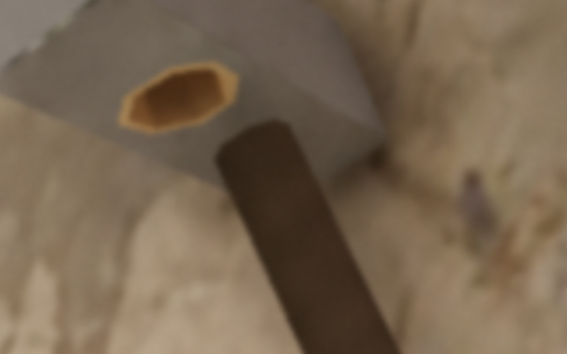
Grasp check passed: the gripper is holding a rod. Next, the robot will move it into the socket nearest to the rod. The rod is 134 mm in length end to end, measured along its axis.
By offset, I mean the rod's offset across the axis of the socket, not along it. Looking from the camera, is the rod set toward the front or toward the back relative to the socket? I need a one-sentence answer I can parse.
It is set toward the back.

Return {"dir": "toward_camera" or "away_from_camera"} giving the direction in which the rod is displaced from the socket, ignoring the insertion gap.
{"dir": "away_from_camera"}

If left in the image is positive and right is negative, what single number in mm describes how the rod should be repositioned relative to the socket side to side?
+7.7 mm

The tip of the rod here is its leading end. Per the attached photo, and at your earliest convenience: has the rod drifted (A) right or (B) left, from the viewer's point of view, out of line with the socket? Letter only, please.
A

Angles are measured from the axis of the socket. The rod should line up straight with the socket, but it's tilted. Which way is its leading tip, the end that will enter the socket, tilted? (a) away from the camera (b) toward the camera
b

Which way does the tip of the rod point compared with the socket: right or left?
Left

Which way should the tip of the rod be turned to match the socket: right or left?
Right

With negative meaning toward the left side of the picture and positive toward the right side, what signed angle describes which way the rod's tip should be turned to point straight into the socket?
+5°
